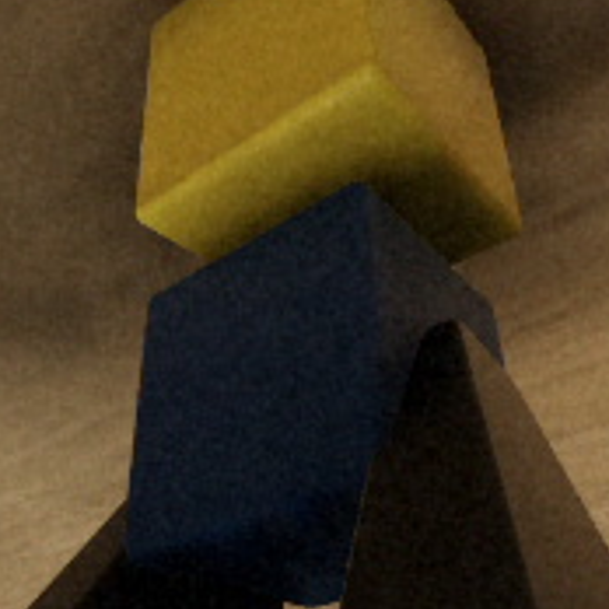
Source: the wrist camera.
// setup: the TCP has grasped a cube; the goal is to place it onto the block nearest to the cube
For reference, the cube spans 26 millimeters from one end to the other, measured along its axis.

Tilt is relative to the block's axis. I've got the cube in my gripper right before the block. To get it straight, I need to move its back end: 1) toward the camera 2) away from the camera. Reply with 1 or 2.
2
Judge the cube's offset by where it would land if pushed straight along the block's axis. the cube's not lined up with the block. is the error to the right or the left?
to the left
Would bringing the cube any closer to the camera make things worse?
No
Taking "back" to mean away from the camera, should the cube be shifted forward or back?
forward
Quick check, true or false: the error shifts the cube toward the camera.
False
